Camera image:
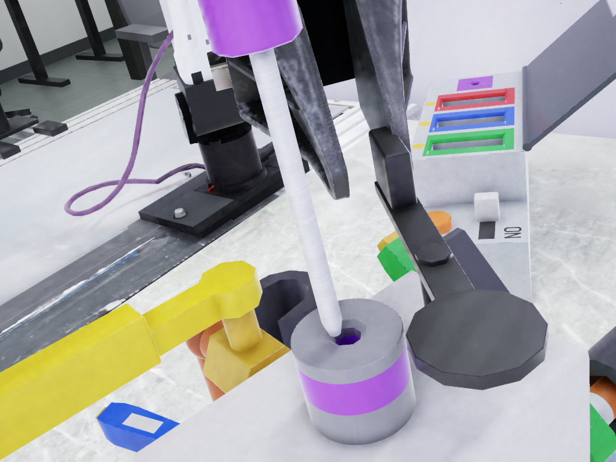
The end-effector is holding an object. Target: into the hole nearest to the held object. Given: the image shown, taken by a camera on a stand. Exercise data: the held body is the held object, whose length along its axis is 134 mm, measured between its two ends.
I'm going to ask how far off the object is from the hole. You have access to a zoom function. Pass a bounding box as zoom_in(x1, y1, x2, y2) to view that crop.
zoom_in(250, 230, 420, 400)
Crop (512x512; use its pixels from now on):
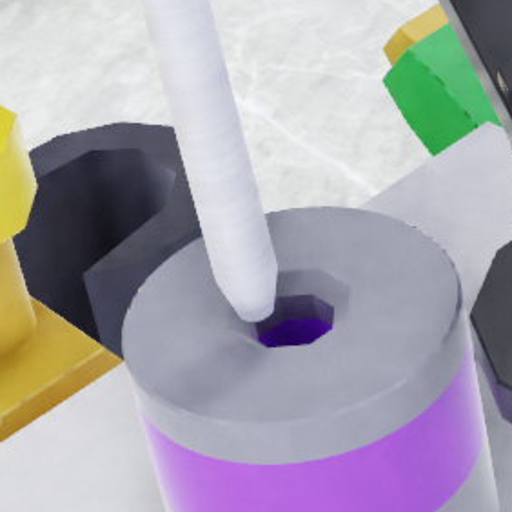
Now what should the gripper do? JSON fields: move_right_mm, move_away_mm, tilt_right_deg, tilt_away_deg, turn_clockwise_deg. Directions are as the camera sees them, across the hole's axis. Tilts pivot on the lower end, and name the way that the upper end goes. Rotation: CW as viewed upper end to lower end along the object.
{"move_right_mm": 2.6, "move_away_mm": 3.0, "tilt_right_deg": 1, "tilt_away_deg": -4, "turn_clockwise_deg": 0}
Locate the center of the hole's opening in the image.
(288, 307)
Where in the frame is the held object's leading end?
(257, 314)
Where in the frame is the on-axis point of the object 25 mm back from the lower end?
(185, 41)
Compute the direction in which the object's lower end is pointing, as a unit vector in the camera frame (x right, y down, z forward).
[0.23, 0.88, 0.42]
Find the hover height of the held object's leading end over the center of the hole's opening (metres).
0.0024 m
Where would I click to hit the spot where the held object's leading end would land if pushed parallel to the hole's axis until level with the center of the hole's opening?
(262, 337)
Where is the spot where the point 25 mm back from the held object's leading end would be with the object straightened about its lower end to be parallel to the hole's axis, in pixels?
(195, 49)
